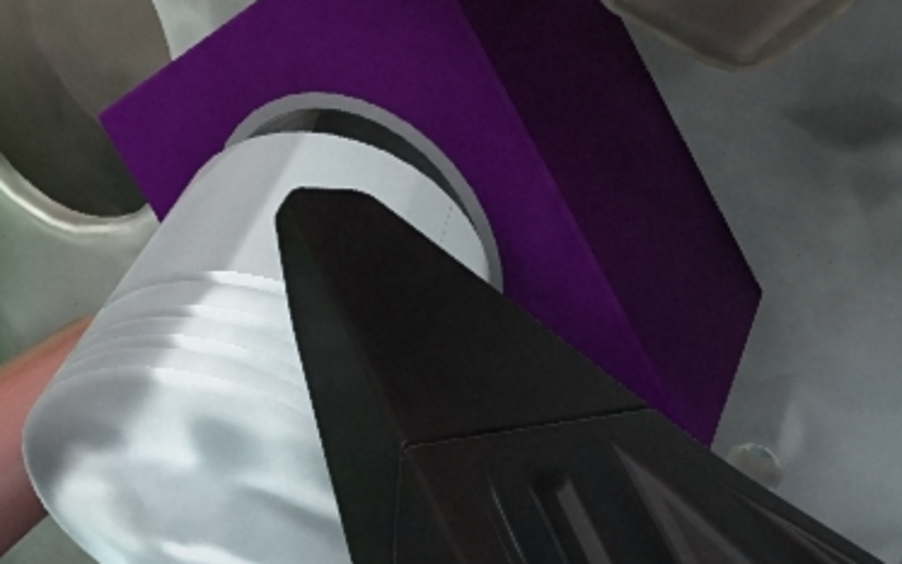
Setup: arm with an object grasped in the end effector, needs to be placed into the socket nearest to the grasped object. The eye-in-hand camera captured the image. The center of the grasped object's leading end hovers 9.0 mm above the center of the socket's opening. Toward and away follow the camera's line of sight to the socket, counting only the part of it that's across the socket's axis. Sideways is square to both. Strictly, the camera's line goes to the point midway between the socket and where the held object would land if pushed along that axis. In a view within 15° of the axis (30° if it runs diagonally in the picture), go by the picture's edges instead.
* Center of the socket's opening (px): (344, 254)
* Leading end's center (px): (330, 265)
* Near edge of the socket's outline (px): (441, 172)
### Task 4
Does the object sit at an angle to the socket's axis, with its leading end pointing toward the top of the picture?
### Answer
Yes
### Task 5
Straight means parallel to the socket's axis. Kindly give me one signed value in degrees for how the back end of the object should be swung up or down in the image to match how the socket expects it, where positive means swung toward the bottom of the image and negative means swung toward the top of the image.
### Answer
-18°
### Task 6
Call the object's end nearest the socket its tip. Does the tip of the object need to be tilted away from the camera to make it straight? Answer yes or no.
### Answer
no
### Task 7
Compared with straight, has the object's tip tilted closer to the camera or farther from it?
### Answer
Farther from the camera.
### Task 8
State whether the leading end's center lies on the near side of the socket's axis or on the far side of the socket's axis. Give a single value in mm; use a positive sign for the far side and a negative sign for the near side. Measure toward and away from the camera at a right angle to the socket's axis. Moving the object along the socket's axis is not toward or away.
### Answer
-4.8
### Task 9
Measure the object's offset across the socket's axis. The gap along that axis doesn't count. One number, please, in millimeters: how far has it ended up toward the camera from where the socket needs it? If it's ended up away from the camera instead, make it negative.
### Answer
+4.8 mm
